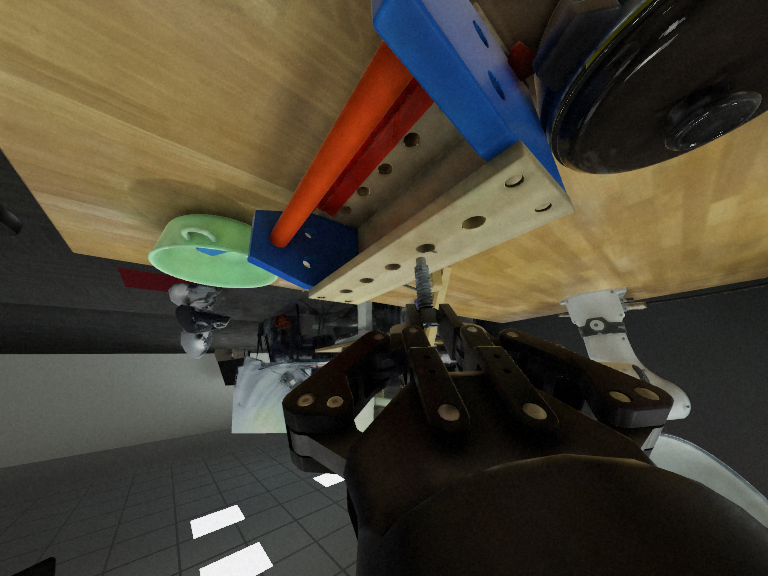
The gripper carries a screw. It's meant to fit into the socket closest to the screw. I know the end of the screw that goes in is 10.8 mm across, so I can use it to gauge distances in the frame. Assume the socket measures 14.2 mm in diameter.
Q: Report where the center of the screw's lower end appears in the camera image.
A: (420,258)
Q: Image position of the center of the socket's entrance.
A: (425,248)
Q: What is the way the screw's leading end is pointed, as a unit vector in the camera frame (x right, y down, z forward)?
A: [-0.04, -0.94, 0.33]
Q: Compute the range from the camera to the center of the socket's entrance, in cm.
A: 18.7 cm
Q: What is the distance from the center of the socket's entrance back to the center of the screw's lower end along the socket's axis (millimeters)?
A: 7 mm
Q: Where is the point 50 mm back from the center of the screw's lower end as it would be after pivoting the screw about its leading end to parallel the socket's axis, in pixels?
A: (428,324)
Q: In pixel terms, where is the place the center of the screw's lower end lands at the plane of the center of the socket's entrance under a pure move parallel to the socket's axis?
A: (419,250)
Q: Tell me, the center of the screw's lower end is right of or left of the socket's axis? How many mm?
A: Left, 5 mm
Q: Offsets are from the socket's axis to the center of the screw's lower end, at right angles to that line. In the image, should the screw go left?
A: No
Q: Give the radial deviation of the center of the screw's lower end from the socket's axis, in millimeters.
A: 5 mm
